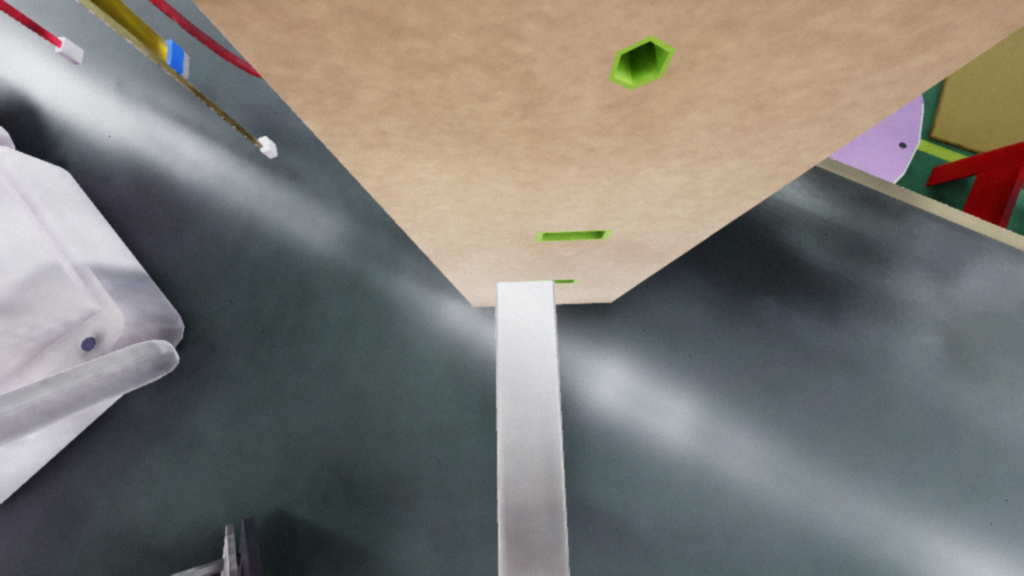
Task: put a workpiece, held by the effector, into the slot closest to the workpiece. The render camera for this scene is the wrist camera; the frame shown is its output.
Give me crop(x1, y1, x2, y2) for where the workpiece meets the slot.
crop(280, 120, 710, 550)
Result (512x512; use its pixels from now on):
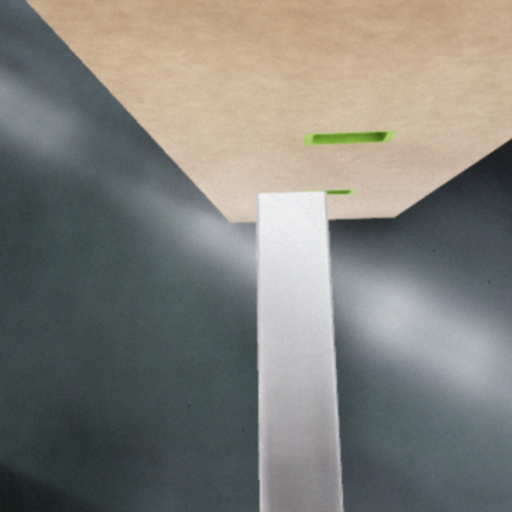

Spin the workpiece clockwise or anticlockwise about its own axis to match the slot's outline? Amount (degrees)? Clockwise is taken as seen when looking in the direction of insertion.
clockwise, 2°

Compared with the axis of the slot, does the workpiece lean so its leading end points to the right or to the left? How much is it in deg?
right, 1°

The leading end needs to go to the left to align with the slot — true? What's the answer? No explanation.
no

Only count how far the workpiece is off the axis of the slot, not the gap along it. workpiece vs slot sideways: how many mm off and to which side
7.7 mm, left

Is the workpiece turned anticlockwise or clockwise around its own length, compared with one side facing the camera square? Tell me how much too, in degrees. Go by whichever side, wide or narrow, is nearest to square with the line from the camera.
anticlockwise, 2°

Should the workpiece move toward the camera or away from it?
away

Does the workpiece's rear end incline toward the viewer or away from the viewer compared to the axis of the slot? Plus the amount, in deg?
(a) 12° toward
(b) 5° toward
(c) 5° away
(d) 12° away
c

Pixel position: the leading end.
(291, 193)

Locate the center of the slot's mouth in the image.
(348, 138)

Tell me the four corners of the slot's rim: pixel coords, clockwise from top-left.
(313, 134), (388, 131), (382, 141), (311, 144)

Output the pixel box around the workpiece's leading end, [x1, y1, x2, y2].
[255, 191, 327, 195]

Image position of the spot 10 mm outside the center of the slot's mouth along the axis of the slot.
(353, 208)

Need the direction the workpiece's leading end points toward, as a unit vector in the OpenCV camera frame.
[-0.02, -0.99, 0.12]

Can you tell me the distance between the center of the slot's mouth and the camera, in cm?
5.9 cm

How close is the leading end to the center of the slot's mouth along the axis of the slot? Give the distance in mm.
9.0 mm

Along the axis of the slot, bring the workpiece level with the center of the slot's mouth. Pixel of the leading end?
(288, 123)
